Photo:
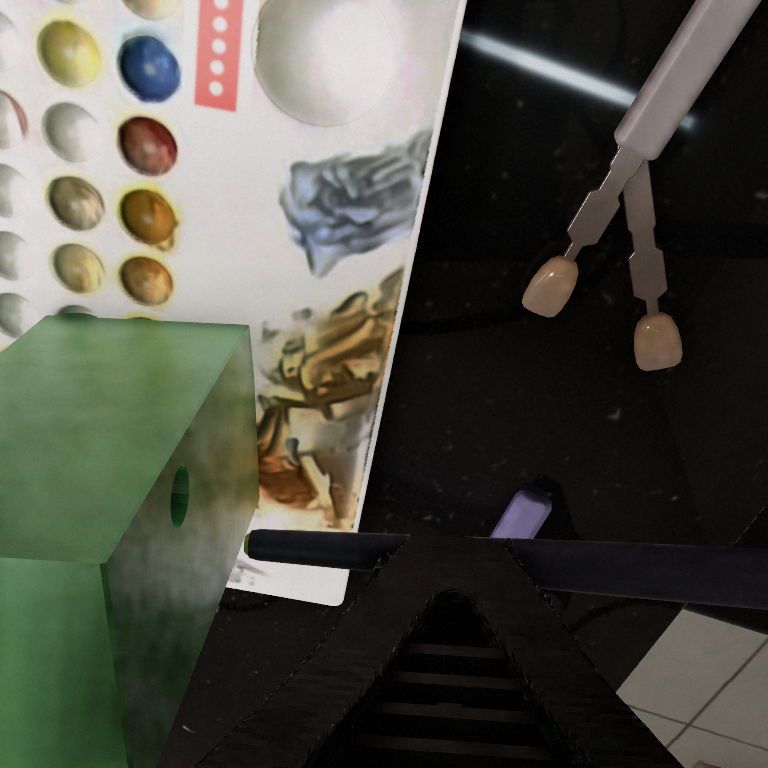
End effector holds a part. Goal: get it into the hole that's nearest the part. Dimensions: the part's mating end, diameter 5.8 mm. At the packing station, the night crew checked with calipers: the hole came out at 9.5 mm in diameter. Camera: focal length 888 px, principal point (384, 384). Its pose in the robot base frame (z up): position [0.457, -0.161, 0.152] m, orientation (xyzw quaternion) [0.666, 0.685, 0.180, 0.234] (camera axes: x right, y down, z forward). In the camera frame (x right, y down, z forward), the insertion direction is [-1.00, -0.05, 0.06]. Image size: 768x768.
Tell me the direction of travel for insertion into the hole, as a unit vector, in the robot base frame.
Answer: [0.00, -1.00, 0.00]
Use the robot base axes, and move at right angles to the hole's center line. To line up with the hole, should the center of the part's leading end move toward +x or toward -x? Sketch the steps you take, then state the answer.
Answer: Move toward the bottom of the picture ≈ -6.6 mm, along [0.72, 0.00, 0.69]
Move further from the camera ≈ -7.5 mm, along [0.69, 0.00, -0.72]
x: -6.6 × 0.72 + -7.5 × 0.69 = -9.9 mm
Answer: -x
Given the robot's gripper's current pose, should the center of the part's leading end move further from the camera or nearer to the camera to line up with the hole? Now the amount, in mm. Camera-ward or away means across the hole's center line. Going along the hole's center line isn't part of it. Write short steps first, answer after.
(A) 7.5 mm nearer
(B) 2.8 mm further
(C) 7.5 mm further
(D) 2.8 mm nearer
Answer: Leading end at (245, 543), hole at (180, 496)
Gap along the axis ≈ 9.1 mm
Pushed straight in, it lands at (189, 540)
Its miss has a component of 13.3 px further from the camera
Scale that way ≈ 1.78 px/mm
Offset = 13.3 / 1.78 = 7.5 mm
Answer: A
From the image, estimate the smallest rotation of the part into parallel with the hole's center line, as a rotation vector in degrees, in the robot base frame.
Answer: [-1, 0, 0]
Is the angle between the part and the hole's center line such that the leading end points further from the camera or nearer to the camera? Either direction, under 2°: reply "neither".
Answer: neither
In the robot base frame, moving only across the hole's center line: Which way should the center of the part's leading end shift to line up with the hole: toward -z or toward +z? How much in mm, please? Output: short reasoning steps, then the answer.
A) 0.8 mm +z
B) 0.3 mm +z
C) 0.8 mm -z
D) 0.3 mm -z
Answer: Move toward the bottom of the picture ≈ -6.6 mm, along [0.72, 0.00, 0.69]
Move further from the camera ≈ -7.5 mm, along [0.69, 0.00, -0.72]
z: -6.6 × 0.69 + -7.5 × -0.72 = 0.8 mm
Answer: A
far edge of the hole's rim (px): (188, 497)
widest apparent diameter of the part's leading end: 30 px
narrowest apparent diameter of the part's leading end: 6 px
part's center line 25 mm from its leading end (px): (403, 554)
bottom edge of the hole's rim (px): (177, 528)
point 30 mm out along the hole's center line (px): (377, 508)
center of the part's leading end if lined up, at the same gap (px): (239, 500)
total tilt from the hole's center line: 1°
